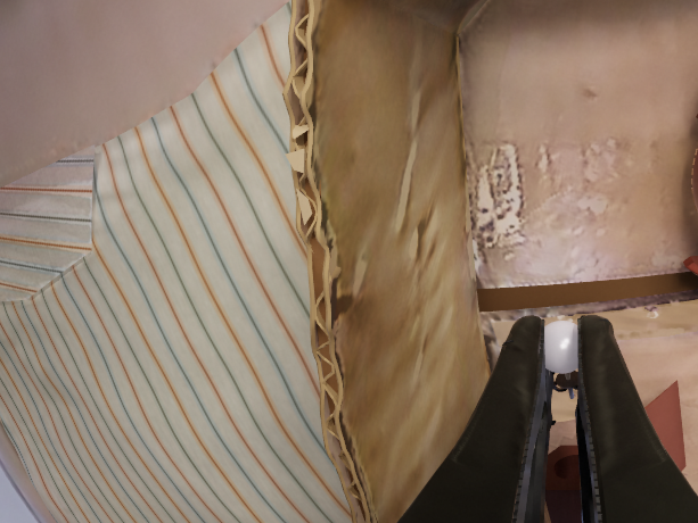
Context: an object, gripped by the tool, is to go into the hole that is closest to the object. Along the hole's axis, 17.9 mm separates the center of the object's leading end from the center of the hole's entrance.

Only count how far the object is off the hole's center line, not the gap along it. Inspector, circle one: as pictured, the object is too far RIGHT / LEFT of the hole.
Right

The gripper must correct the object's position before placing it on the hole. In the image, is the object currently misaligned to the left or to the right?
To the right

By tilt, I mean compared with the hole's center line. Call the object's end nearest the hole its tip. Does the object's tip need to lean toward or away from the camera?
It needs to lean toward the camera.

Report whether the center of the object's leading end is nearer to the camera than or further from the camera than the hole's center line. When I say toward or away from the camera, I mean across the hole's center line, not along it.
Nearer

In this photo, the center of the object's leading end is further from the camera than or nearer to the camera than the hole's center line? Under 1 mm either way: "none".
Nearer
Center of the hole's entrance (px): [573, 466]
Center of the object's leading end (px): [572, 398]
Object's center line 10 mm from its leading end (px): [564, 361]
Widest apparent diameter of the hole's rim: 40 px
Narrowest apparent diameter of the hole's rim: 24 px
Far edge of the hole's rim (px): [571, 455]
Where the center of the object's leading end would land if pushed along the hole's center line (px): [586, 468]
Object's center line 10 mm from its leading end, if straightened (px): [563, 353]
